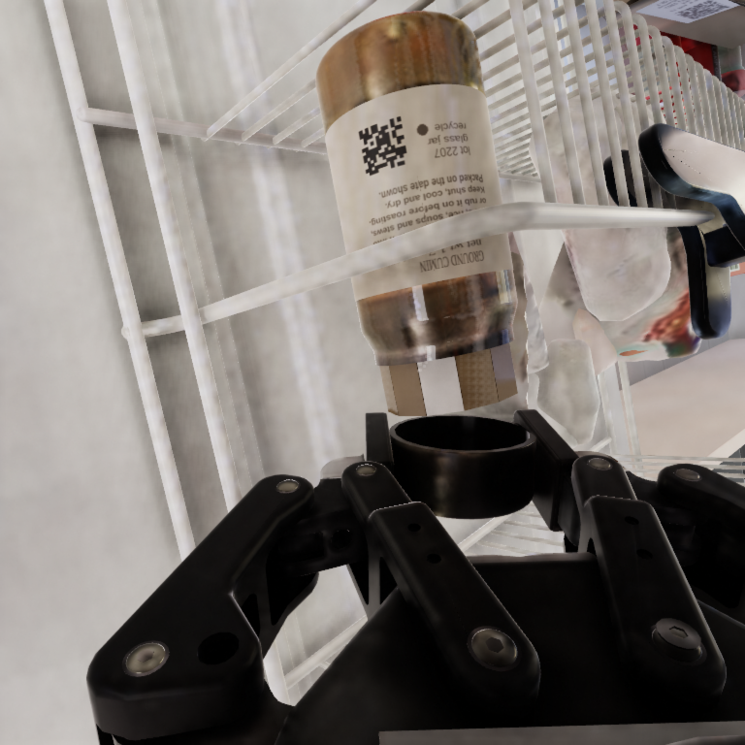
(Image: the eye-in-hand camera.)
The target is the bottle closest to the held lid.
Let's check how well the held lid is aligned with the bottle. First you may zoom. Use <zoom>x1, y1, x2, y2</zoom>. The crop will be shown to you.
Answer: <zoom>330, 290, 570, 530</zoom>
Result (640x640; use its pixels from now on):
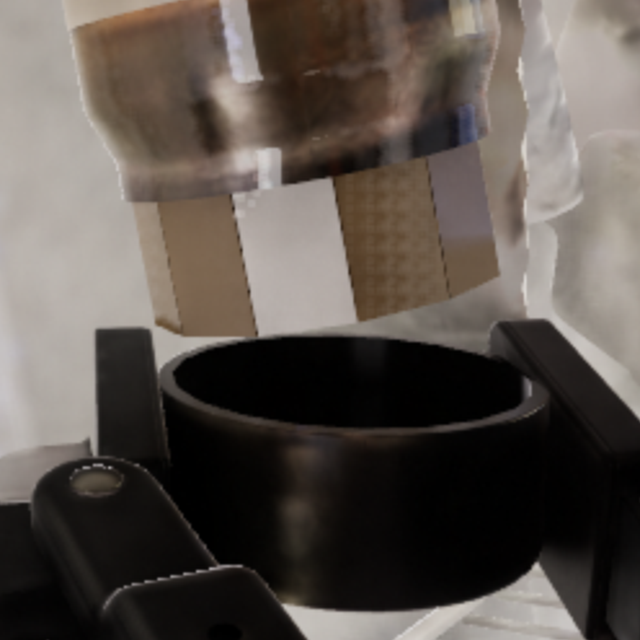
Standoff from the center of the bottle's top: 10.2 mm

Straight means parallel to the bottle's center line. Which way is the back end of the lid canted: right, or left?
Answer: It's canted left.

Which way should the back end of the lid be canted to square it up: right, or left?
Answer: It should be canted right.

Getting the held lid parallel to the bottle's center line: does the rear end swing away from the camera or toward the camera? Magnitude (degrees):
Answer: 2° toward

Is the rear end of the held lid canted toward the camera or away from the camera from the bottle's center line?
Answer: Away
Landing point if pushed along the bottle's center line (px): [332, 288]
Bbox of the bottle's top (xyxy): [160, 255, 501, 338]
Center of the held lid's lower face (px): [348, 376]
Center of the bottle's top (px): [327, 293]
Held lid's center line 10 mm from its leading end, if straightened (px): [363, 460]

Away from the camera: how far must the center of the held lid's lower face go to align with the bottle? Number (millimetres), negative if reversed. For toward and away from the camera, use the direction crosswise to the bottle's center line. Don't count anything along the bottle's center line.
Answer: -2.6

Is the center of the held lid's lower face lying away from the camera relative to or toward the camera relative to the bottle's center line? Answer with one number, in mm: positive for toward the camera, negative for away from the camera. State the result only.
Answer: -2.6
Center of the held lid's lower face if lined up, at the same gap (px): [343, 382]

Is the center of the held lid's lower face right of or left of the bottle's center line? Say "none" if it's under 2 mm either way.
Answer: none

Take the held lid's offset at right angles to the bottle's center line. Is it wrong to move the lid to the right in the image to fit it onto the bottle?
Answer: Yes
